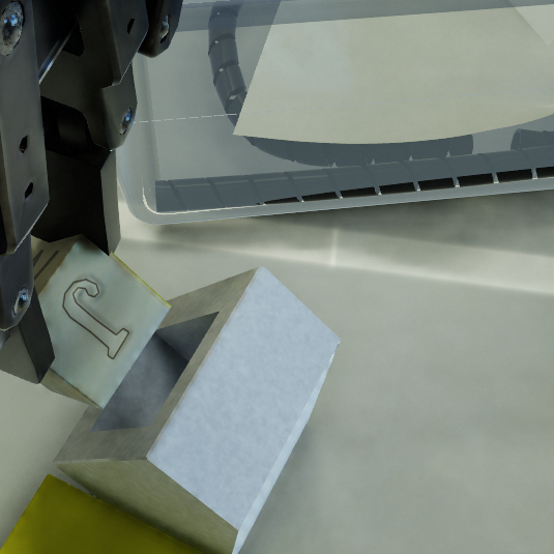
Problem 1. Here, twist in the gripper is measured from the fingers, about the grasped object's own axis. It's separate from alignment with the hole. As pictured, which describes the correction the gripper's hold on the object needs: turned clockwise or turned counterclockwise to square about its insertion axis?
It needs to be turned counterclockwise.
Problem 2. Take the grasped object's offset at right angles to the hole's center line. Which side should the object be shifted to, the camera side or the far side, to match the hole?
The far side, 1.9 mm.
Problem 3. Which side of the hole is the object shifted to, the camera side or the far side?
The camera side, 1.9 mm.
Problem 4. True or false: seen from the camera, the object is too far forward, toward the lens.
True
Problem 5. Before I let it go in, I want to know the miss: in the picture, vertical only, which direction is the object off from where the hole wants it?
Down
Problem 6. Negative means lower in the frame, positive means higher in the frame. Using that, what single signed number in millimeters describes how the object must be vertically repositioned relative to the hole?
+2.4 mm
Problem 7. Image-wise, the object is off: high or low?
Low
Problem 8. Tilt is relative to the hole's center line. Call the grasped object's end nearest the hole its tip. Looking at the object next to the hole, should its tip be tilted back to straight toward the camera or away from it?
Its tip should be tilted back toward the camera.
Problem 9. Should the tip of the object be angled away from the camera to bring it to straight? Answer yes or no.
no
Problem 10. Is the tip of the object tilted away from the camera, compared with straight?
Yes
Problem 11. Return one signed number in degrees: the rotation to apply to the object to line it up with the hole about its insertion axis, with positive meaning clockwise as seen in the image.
-9
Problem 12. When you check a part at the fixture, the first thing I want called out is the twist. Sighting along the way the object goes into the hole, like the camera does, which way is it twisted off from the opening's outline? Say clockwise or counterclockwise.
clockwise
